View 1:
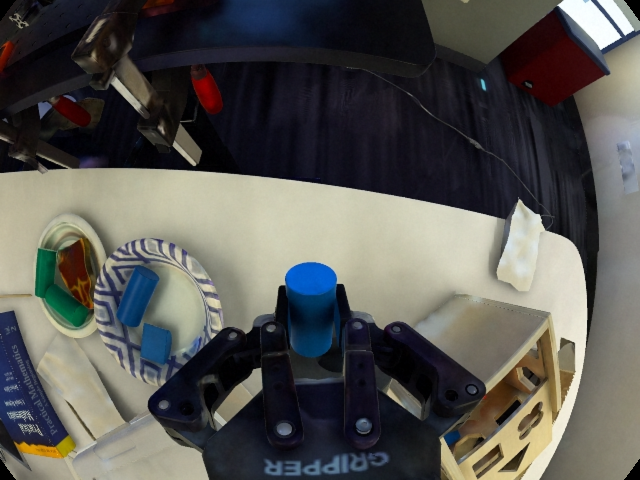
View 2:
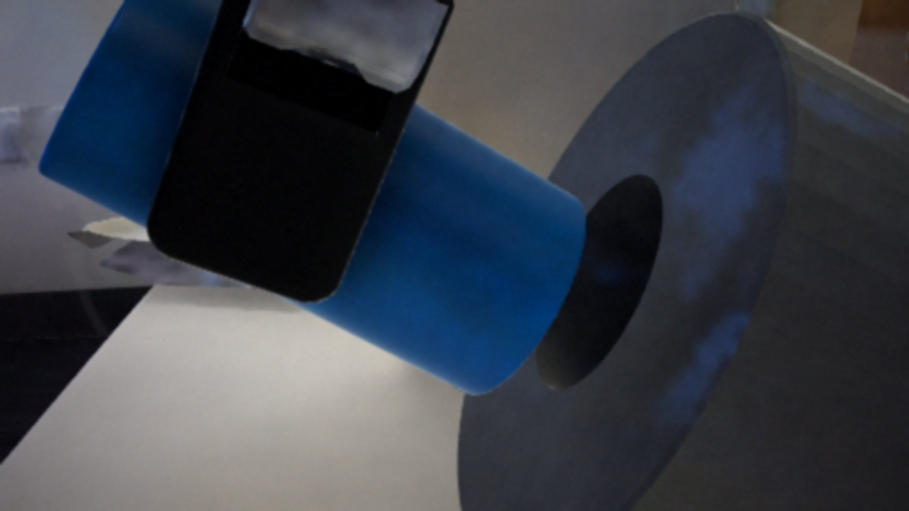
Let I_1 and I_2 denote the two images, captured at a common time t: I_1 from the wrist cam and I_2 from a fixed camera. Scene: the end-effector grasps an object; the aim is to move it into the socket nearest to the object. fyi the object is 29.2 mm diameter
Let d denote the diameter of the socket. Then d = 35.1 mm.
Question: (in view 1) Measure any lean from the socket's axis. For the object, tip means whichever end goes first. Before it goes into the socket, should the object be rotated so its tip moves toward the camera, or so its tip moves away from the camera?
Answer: It should be rotated so its tip moves toward the camera.

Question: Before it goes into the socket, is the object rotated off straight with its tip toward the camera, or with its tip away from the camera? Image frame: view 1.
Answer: It's rotated with its tip away from the camera.

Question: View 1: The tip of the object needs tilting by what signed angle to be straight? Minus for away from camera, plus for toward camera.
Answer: +4.7°

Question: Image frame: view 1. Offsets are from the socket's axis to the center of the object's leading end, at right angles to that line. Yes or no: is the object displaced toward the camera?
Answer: Yes

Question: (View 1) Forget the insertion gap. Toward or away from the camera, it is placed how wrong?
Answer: Too much toward the camera

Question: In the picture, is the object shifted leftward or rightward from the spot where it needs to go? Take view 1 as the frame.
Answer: It's shifted leftward.
